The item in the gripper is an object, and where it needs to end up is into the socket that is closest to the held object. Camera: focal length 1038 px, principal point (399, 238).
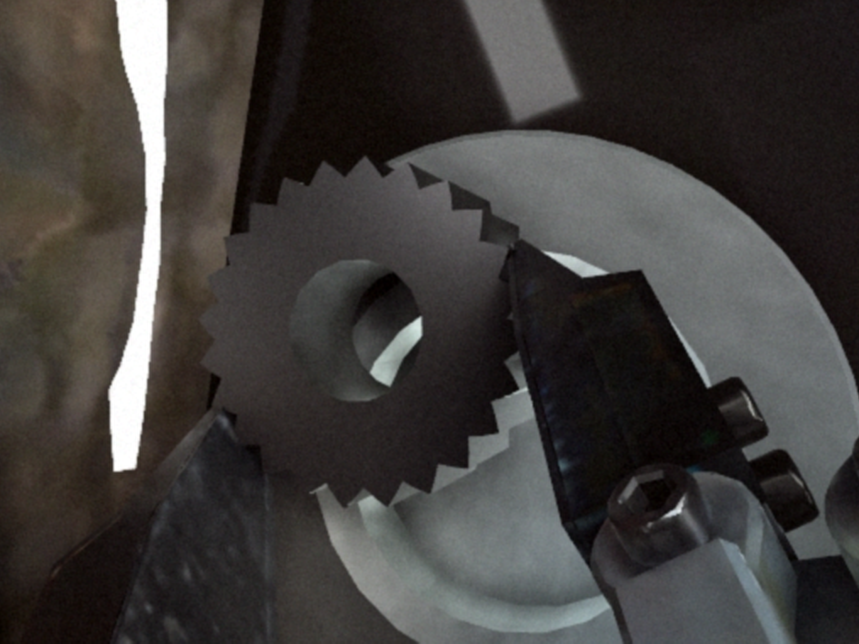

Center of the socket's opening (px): (508, 458)
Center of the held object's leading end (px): (408, 329)
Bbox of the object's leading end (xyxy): [271, 179, 559, 482]
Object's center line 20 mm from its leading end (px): (355, 330)
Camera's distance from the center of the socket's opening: 13.6 cm
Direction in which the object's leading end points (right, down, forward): [0.31, 0.08, 0.95]
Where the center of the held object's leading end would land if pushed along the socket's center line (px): (414, 329)

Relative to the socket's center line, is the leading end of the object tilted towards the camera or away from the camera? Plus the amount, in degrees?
Away, 0.7 degrees

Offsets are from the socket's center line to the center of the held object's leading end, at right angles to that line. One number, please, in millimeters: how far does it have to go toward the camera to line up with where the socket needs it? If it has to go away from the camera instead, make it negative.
+7.3 mm

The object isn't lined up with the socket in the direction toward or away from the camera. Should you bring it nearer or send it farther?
Nearer

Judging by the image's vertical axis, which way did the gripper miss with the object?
Up

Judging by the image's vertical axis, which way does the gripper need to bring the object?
Down

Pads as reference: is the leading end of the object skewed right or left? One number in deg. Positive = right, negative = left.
3.3
